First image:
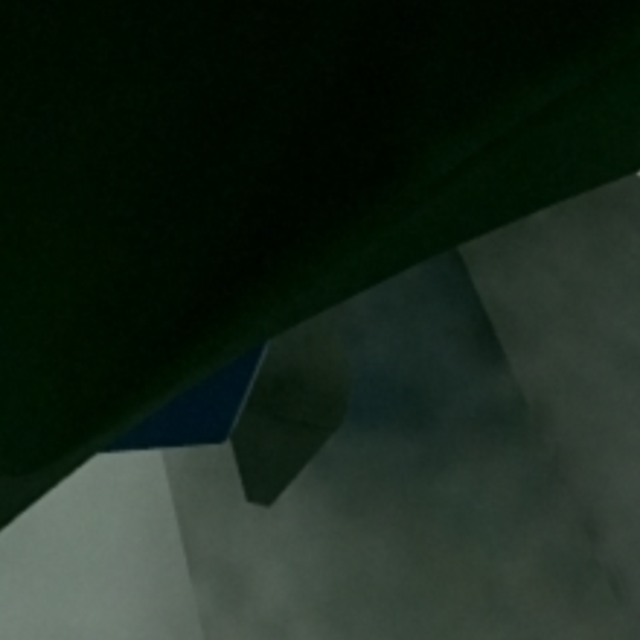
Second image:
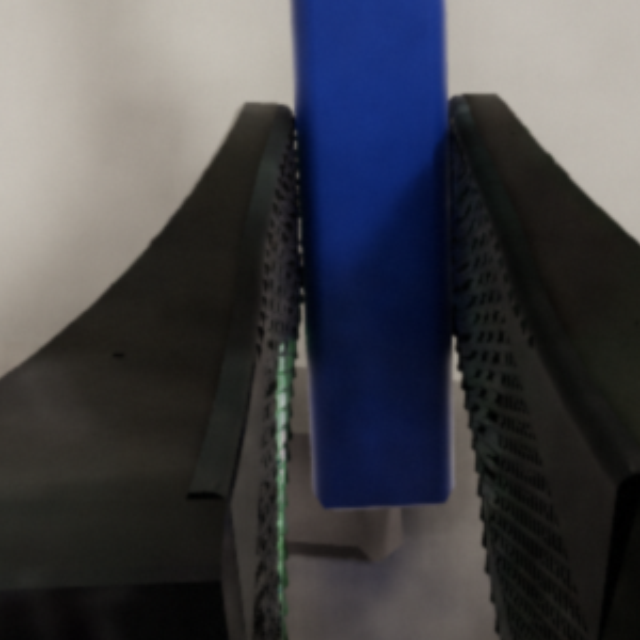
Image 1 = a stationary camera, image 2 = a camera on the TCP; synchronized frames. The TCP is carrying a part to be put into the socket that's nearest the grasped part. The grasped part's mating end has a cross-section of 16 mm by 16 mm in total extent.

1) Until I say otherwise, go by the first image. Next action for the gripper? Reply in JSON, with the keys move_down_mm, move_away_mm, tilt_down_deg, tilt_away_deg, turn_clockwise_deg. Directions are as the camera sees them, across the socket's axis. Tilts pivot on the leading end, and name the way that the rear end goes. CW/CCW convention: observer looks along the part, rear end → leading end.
{"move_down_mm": 3.8, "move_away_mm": -4.5, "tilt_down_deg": -15, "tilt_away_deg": -2, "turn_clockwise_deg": 2}
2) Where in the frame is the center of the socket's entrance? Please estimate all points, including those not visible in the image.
(280, 389)
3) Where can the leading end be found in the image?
(233, 331)
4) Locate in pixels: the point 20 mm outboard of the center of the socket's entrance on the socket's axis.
(63, 334)
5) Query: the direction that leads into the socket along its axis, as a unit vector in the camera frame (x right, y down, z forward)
[0.78, 0.10, 0.62]
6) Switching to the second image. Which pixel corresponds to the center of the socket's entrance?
(328, 492)
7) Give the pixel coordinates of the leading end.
(380, 477)
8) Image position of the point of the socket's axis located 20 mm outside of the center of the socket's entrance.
(346, 365)
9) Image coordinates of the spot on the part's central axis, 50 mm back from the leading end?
(367, 68)
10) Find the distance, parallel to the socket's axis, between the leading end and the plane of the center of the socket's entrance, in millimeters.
3.3 mm
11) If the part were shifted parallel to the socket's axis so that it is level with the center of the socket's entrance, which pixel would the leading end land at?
(377, 496)
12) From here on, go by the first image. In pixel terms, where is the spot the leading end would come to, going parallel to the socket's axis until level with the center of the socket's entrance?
(265, 340)
